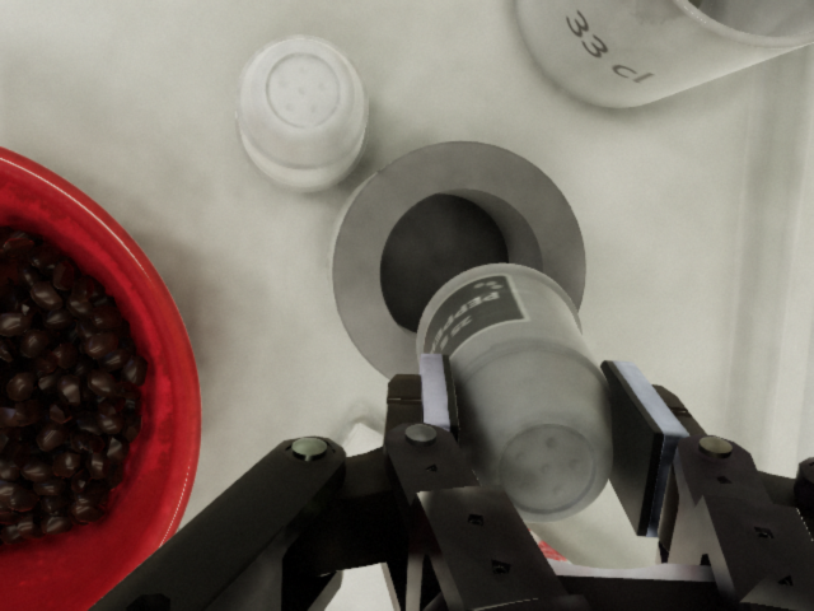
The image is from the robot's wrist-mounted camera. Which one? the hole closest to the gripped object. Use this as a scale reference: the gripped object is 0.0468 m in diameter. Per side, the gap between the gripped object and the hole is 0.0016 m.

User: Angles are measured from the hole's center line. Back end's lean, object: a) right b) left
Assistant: b
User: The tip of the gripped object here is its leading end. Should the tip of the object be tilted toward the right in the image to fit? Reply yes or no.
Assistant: no
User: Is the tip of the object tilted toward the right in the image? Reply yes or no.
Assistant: yes
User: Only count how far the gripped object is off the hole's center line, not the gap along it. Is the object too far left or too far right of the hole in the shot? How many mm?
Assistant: Right, 7.3 mm
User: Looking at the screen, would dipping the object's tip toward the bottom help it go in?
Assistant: Yes
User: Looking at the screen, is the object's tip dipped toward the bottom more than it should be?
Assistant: No
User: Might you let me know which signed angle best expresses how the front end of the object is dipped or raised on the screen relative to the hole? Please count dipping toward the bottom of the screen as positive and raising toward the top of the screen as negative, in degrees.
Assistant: -10.4°
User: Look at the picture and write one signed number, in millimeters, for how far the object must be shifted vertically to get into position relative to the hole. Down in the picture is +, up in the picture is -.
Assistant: -18.8 mm
